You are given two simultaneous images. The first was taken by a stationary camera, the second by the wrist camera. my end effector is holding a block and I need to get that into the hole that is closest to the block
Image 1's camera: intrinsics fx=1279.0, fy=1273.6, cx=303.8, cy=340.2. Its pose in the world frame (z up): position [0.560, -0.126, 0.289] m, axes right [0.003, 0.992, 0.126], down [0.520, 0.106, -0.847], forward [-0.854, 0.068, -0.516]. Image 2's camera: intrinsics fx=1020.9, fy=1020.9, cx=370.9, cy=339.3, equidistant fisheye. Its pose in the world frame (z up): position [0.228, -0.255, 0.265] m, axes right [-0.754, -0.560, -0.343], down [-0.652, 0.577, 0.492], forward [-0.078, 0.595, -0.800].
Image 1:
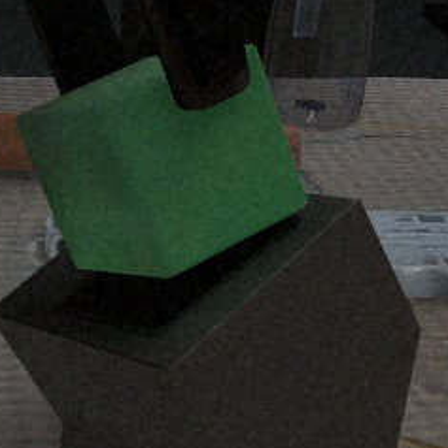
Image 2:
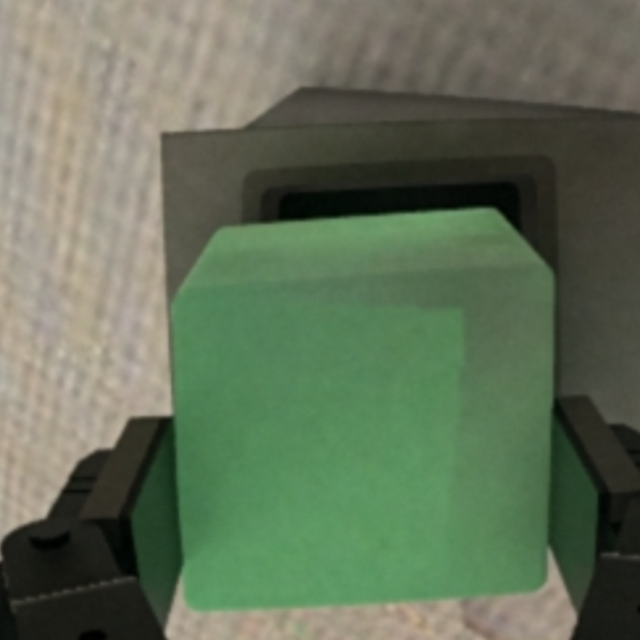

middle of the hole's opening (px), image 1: [172, 265]
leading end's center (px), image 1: [190, 238]
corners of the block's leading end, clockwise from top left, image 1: [73, 269], [203, 200], [311, 204], [174, 283]
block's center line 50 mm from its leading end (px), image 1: [131, 80]
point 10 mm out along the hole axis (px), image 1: [157, 239]
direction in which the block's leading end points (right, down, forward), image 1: [0.30, 0.88, 0.37]
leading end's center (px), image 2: [353, 350]
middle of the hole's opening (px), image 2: [393, 314]
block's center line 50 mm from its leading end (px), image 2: [361, 455]
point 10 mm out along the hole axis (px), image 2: [392, 318]
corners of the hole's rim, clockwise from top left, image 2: [243, 183], [536, 173], [541, 443], [255, 451]
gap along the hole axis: 6.9 mm
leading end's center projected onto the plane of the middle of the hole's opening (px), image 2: [355, 346]
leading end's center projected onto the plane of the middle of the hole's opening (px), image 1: [200, 256]
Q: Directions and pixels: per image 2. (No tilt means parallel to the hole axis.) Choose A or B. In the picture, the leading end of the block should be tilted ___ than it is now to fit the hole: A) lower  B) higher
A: A
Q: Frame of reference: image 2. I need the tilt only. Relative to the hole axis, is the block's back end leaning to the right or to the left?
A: right
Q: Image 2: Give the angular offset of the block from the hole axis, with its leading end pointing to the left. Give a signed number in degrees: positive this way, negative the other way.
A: +4
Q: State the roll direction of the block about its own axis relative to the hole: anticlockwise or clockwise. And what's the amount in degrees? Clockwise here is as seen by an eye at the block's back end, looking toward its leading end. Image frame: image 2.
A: anticlockwise, 1°
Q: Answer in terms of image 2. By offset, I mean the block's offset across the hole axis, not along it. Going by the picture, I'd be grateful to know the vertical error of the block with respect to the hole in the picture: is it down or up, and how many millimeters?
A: Down, 6.4 mm
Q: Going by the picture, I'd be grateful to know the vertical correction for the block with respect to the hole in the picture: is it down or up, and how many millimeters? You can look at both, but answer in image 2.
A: Up, 6.4 mm
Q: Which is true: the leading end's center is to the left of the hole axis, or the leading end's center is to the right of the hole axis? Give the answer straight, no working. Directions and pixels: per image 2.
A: left
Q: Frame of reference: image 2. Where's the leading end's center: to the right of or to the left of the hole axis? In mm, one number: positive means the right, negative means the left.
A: -7.3
